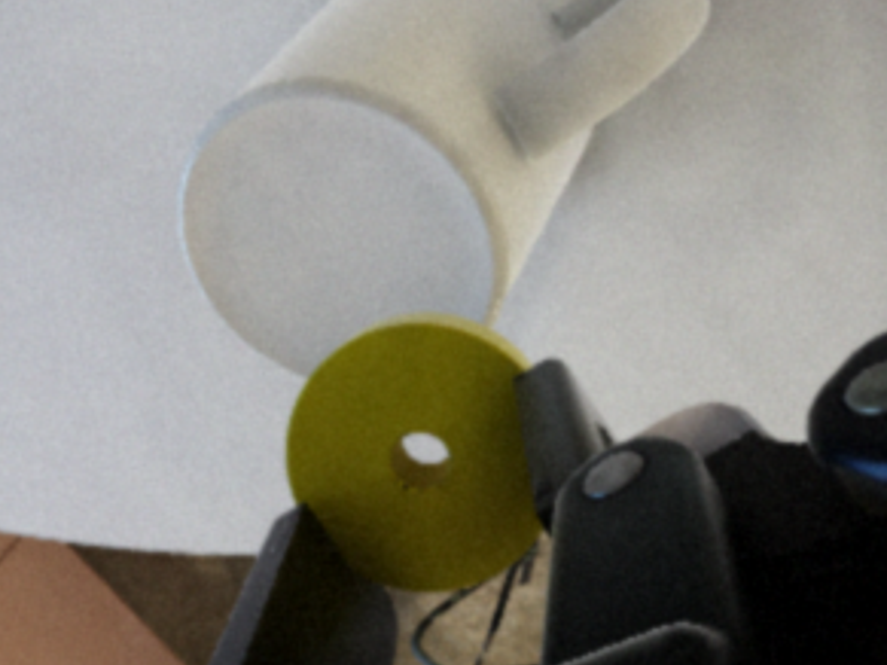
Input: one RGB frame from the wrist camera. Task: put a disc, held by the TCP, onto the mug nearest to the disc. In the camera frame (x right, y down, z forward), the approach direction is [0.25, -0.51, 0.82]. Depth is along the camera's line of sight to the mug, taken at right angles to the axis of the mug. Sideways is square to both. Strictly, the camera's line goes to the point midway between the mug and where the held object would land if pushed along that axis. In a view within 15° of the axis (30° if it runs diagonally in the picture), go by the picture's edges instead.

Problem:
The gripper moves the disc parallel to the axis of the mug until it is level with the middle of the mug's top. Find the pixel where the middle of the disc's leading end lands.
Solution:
[478, 302]
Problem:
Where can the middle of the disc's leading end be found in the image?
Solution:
[428, 437]
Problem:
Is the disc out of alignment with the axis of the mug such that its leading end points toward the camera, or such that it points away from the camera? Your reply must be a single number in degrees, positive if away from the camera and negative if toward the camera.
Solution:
+24.7
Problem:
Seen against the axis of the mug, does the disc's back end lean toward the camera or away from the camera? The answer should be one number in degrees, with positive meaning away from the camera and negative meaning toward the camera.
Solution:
-24.7
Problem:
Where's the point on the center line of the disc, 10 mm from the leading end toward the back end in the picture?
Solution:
[421, 459]
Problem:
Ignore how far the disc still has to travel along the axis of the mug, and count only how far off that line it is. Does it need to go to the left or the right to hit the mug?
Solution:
left
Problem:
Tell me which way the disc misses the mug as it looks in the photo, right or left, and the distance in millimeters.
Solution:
Right, 27 millimeters
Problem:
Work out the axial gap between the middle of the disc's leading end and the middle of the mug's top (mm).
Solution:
38
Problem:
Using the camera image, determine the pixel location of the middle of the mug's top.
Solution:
[335, 252]
